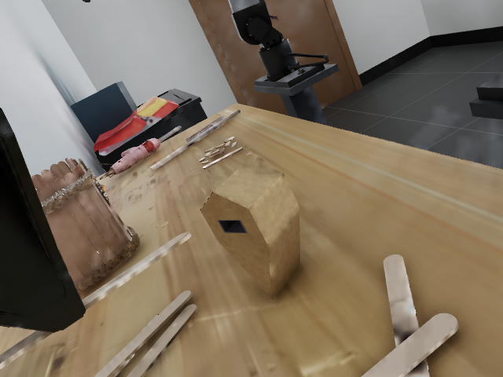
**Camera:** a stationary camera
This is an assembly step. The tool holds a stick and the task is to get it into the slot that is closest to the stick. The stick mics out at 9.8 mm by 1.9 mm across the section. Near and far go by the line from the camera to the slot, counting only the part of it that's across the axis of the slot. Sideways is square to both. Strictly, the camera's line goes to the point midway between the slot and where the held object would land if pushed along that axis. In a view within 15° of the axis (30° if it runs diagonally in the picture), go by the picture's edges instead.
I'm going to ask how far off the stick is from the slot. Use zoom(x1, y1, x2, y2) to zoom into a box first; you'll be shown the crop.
zoom(120, 160, 300, 340)
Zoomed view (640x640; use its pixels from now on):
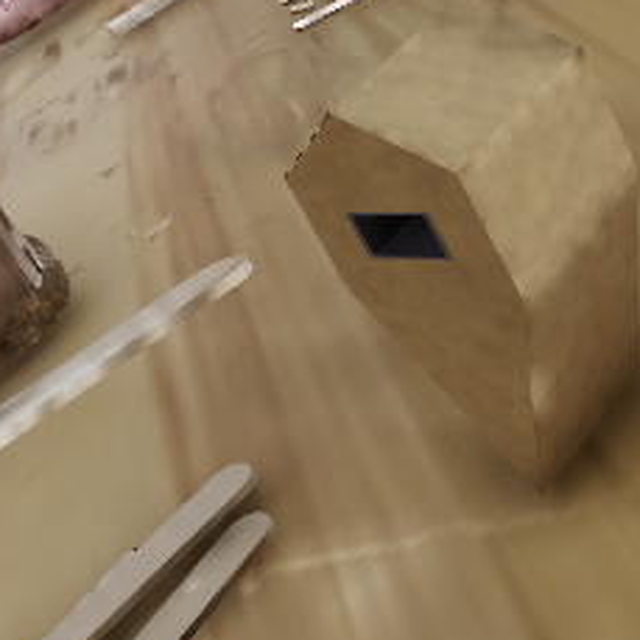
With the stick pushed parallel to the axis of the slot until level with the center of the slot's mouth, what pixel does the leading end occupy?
[325, 183]
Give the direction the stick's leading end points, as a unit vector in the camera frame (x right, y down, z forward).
[0.66, -0.45, 0.60]
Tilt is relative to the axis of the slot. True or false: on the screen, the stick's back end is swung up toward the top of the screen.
True
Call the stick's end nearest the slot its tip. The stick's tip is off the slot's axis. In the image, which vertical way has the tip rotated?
Down
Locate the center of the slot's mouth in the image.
[397, 236]
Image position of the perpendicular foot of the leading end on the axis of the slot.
[319, 317]
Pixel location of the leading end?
[244, 260]
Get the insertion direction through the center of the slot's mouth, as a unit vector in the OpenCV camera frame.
[0.56, -0.55, 0.62]
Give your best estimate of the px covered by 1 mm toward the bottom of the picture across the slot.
7.2
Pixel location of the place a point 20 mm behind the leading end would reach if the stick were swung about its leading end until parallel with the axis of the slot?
[138, 359]
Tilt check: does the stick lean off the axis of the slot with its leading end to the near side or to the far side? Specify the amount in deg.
Near side, 1.0 degrees
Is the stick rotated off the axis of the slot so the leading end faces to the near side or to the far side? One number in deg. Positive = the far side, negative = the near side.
-1.0
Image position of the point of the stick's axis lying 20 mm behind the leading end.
[122, 342]
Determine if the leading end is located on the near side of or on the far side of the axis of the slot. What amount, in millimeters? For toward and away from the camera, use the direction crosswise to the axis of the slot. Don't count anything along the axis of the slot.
Far side, 3.9 mm
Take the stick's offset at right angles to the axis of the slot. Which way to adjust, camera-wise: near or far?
Near.
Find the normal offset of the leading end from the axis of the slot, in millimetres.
13.0 mm
